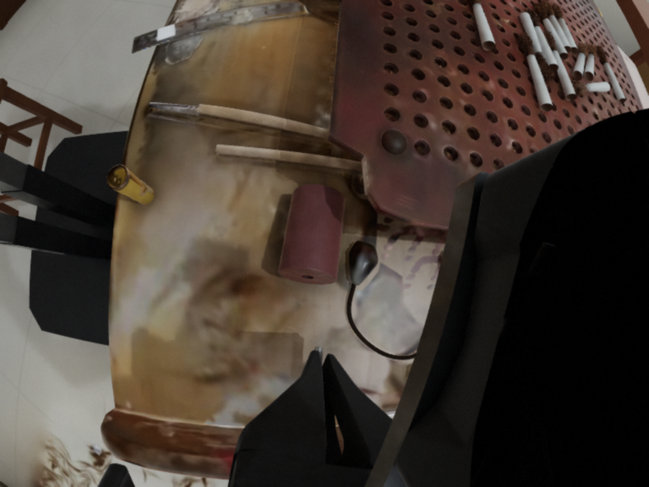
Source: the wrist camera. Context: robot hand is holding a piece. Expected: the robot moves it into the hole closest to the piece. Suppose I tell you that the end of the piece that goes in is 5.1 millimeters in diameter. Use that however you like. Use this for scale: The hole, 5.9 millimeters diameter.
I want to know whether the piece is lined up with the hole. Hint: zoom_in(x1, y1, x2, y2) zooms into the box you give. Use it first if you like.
zoom_in(250, 270, 370, 390)
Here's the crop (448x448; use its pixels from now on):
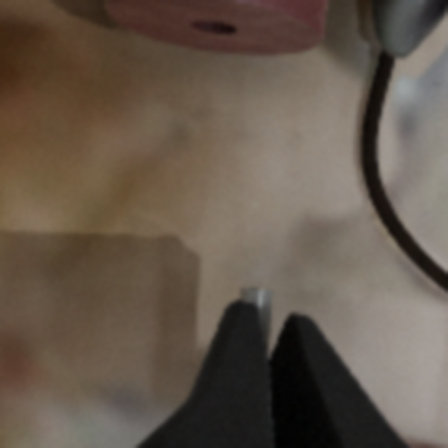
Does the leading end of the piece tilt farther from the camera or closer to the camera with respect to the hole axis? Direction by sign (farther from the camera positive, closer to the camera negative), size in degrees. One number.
-3
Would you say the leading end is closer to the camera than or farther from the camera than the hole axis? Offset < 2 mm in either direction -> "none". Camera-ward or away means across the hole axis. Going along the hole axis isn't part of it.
farther
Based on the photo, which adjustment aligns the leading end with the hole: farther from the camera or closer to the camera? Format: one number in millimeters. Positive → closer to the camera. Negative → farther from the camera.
7.2
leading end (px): [256, 288]
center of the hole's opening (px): [213, 27]
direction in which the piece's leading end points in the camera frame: [0.09, -0.95, 0.31]
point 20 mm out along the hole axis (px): [192, 182]
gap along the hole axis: 31.9 mm
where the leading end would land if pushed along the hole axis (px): [286, 50]
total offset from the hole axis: 12.1 mm
